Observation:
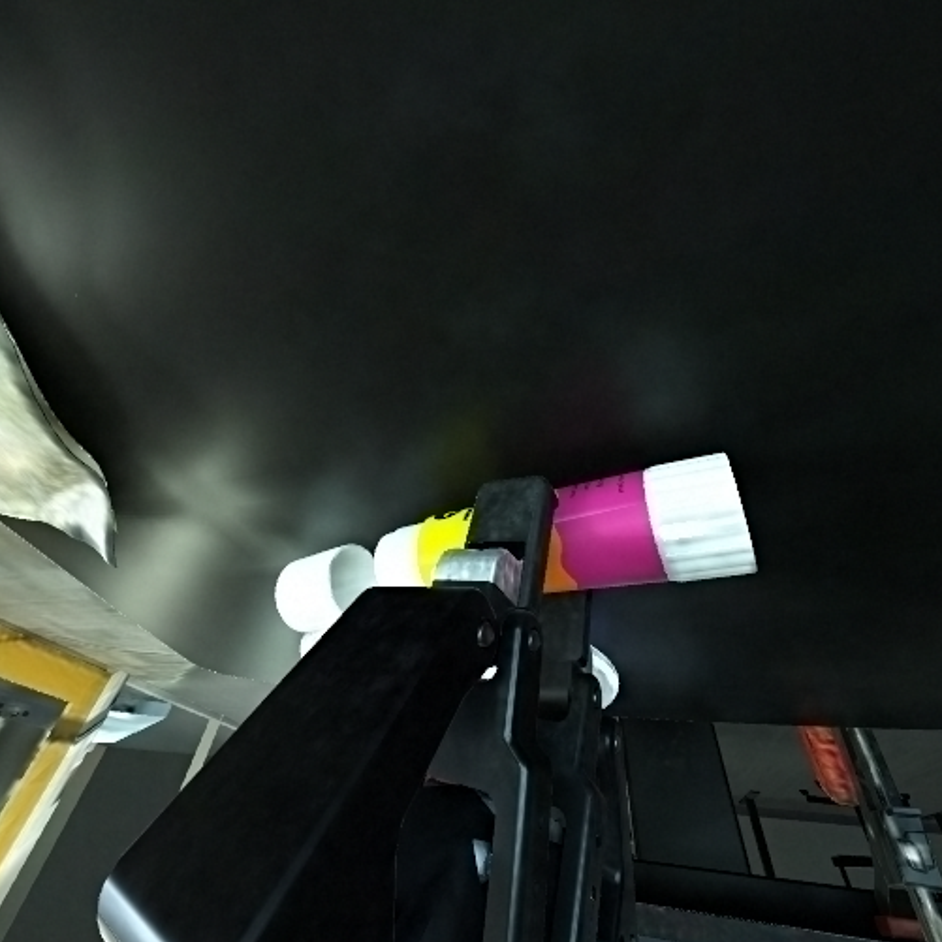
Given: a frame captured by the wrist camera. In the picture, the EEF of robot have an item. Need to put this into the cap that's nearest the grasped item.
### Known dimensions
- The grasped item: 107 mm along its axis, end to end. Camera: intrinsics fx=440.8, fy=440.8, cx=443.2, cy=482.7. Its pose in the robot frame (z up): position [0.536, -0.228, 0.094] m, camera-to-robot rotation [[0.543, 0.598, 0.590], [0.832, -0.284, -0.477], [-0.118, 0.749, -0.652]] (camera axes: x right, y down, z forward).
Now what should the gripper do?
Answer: Swing the item's rear end 4.0° up in the image, pivoting on its leading end. Move the item 2.7 mm down in the image. Then guide it straight in.
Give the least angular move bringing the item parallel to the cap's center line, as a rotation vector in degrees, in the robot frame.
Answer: [-4, 0, 1]
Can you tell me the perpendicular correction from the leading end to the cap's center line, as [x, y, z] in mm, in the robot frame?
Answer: [1.9, 0.0, 1.9]
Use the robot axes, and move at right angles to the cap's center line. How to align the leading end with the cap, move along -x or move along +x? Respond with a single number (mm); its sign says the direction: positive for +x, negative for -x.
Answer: +1.9
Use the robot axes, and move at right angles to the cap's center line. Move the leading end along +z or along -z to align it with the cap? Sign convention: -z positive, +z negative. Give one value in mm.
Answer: -1.9
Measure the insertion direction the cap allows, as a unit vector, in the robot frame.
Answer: [0.00, -1.00, 0.00]
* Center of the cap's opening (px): (357, 582)
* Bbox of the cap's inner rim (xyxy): [330, 546, 381, 620]
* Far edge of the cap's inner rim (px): (380, 576)
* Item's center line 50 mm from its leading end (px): (521, 545)
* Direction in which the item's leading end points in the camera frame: [-0.83, 0.22, 0.51]
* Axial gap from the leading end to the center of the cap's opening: 19.8 mm
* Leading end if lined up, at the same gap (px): (397, 572)
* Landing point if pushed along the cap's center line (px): (355, 575)
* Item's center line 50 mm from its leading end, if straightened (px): (520, 533)
